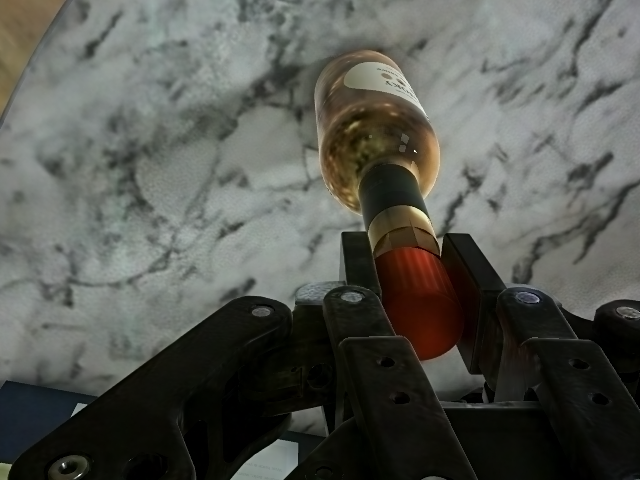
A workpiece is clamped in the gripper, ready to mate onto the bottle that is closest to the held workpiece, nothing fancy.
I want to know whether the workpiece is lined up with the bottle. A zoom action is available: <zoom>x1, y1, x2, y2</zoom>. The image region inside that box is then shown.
<zoom>320, 180, 510, 370</zoom>
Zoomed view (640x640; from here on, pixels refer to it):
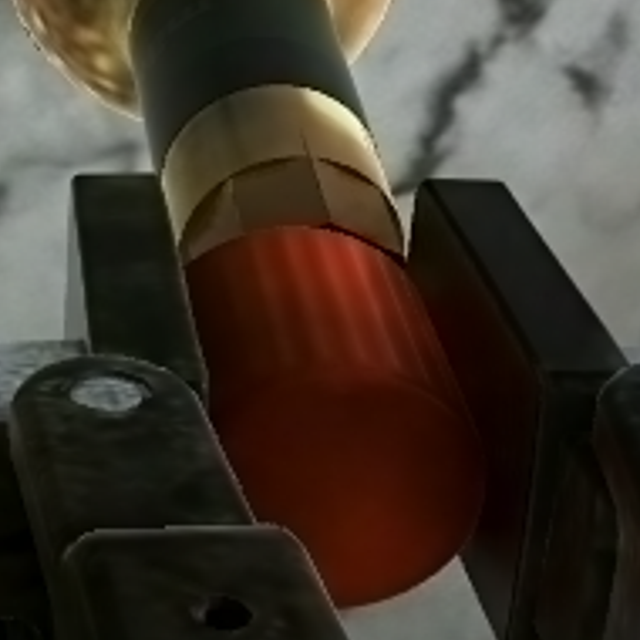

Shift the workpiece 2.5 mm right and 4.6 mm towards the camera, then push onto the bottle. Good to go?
Not yet. That move goes the wrong way. Swing the workpiece's tail end 3° towards the camera, pivoting on its leading end. Shift the workpiece 2.5 mm right and 4.6 mm away from the camera. Then guide it straight on.

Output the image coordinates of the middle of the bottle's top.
(310, 319)

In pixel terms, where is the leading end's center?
(285, 344)

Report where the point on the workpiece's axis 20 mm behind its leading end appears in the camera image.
(330, 508)

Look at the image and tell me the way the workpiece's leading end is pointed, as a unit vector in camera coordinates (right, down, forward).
[-0.04, -0.53, 0.85]

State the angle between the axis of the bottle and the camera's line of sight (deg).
34°

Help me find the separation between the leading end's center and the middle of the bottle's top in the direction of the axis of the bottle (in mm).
9.5 mm

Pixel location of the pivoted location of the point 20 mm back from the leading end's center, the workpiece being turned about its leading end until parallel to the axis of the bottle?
(325, 499)

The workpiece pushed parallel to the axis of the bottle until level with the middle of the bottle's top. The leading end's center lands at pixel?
(269, 282)

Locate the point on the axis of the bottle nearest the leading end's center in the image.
(328, 382)
